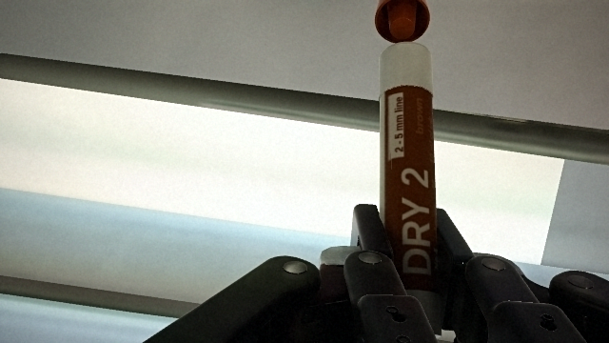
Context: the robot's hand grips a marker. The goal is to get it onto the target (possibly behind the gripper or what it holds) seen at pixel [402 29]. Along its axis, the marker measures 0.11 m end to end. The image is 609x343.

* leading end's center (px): (405, 56)
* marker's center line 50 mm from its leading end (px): (408, 195)
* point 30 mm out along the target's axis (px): (403, 83)
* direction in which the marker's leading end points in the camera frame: [0.05, -0.92, 0.38]
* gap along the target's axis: 6.2 mm
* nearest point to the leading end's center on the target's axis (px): (402, 39)
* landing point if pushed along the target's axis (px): (404, 46)
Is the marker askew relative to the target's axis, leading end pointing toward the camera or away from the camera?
toward
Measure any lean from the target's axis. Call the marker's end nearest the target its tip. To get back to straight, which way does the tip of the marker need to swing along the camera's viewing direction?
Away from the camera
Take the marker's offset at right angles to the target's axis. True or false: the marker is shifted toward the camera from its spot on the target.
False
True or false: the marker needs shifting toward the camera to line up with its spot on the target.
True
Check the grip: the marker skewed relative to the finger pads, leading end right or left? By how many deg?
right, 1°
